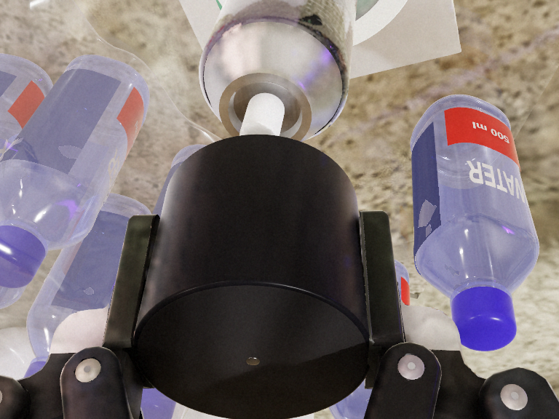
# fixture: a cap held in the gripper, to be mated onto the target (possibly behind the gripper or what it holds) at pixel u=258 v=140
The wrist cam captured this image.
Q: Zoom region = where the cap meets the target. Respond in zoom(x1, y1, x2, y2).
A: zoom(130, 80, 430, 380)
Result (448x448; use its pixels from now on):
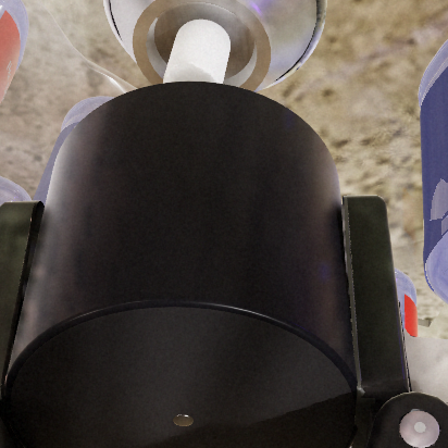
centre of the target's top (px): x=191, y=90
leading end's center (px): x=195, y=197
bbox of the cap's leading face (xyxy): [53, 79, 339, 292]
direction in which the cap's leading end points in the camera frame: [0.02, -0.67, 0.74]
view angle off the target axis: 38 degrees
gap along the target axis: 0.0309 m
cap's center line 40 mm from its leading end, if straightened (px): x=156, y=379
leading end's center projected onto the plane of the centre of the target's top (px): x=218, y=93
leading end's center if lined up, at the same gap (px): x=165, y=192
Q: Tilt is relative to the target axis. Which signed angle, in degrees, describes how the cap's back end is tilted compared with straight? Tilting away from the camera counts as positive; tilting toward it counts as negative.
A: -2°
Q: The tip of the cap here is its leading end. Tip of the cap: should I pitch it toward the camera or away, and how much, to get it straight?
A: Toward, 2°
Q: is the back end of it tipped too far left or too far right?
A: right
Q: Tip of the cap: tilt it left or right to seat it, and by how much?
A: Right by 6°
